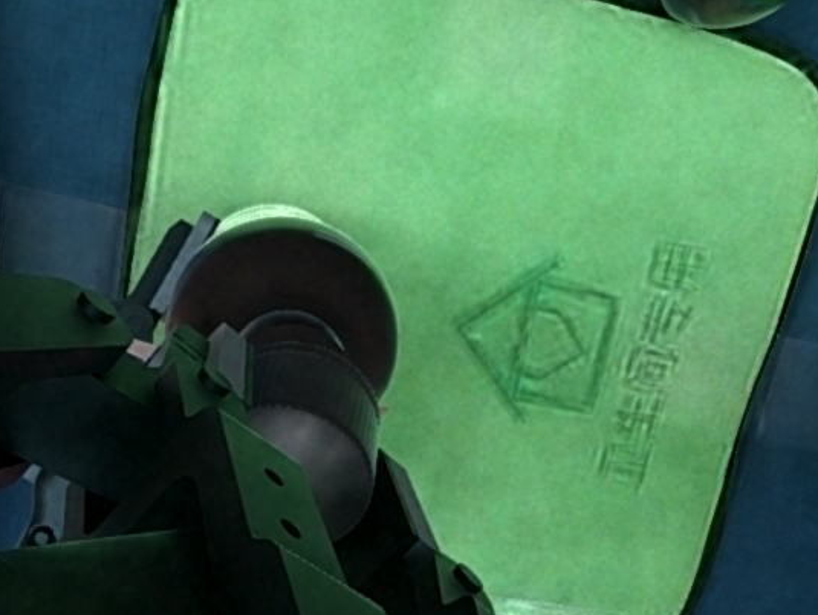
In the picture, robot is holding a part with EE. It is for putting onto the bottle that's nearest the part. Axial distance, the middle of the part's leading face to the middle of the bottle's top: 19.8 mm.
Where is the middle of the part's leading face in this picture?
(296, 414)
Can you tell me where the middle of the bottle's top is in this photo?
(291, 388)
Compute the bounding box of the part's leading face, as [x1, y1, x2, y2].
[212, 339, 379, 482]
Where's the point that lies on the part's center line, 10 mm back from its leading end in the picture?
(289, 443)
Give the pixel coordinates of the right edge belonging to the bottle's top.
(355, 386)
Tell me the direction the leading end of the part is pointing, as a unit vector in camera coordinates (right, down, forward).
[0.10, -0.53, 0.84]
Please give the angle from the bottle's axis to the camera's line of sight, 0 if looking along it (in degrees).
14°
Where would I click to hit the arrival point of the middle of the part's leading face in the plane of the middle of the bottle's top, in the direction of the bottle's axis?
(290, 390)
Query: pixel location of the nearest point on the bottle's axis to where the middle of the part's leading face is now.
(297, 411)
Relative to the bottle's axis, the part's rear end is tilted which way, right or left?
left
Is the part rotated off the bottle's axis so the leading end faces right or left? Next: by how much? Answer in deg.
right, 10°
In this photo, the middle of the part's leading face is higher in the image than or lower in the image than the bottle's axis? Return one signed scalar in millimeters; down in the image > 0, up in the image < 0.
0.6
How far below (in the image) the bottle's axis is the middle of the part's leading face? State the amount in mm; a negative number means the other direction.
0.6
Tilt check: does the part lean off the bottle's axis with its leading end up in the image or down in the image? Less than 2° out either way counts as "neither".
up
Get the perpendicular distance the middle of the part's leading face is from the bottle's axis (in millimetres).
0.7 mm
